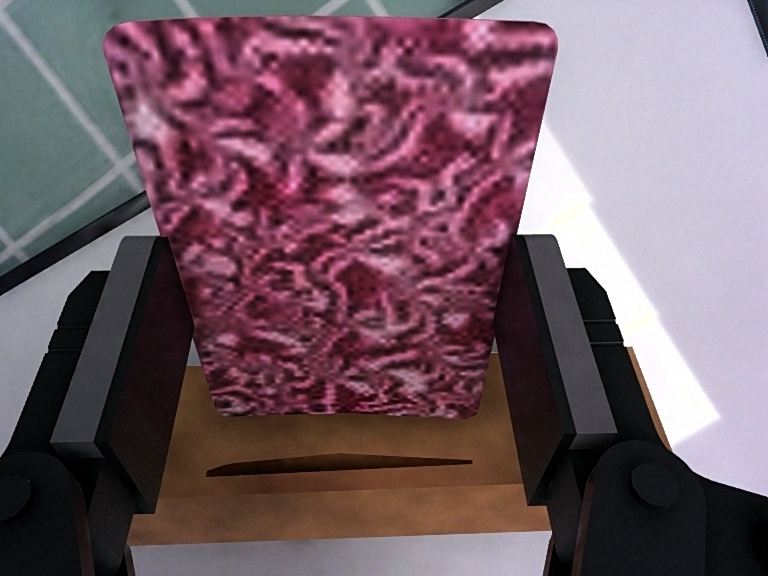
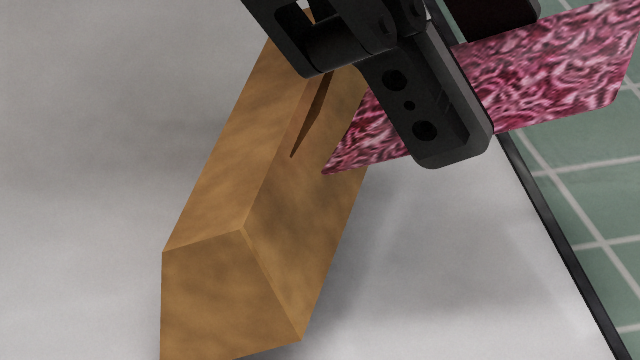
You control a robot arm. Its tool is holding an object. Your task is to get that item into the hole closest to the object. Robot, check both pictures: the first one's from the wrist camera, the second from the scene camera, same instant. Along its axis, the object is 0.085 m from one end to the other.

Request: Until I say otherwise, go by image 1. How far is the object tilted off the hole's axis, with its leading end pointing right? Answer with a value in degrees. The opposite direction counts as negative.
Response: -4
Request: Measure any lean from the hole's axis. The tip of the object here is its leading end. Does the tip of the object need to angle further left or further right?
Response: Further right
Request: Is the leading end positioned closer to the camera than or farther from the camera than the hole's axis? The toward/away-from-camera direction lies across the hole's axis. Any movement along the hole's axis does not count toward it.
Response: Farther
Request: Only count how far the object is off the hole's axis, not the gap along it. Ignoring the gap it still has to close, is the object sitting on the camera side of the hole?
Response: No
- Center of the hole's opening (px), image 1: (338, 461)
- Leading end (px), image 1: (348, 415)
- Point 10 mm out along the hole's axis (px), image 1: (333, 437)
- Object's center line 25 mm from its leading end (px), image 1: (345, 341)
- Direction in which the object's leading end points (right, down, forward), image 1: [-0.02, 0.71, 0.71]
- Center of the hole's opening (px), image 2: (316, 107)
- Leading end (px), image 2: (347, 125)
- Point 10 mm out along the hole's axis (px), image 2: (347, 97)
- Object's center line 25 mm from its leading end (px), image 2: (427, 103)
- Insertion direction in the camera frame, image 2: [-0.88, 0.27, 0.40]
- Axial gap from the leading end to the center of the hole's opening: 7.2 mm
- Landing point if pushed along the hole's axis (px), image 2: (324, 132)
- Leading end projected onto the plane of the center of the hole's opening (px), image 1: (351, 433)
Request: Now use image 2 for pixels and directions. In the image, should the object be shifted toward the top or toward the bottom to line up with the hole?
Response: Toward the top
